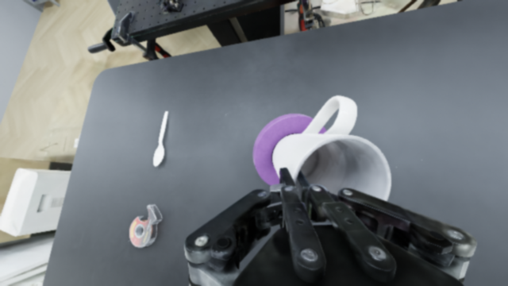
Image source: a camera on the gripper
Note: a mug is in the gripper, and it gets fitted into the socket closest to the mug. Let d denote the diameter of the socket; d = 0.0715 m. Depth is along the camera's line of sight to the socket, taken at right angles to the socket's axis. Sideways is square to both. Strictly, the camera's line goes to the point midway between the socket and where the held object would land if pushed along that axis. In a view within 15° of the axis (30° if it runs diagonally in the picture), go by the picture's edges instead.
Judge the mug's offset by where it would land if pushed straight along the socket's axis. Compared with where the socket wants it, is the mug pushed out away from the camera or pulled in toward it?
Pulled in
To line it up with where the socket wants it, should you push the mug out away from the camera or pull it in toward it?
Push out
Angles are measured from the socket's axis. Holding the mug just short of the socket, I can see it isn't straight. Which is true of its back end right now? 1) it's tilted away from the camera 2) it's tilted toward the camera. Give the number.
2
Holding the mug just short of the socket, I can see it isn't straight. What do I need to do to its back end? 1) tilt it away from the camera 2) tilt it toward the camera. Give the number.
1
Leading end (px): (295, 157)
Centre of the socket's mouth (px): (293, 155)
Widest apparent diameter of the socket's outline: 47 px
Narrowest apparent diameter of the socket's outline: 39 px
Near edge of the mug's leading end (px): (279, 140)
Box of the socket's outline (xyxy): [271, 133, 315, 175]
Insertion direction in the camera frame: [-0.18, -0.34, 0.92]
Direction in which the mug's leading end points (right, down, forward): [-0.08, -0.12, 0.99]
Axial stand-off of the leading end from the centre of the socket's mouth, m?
Can't tell exactly from this far: roughly 0.0000 to 0.0180 m. A closer look would settle it.
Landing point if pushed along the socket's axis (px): (292, 154)
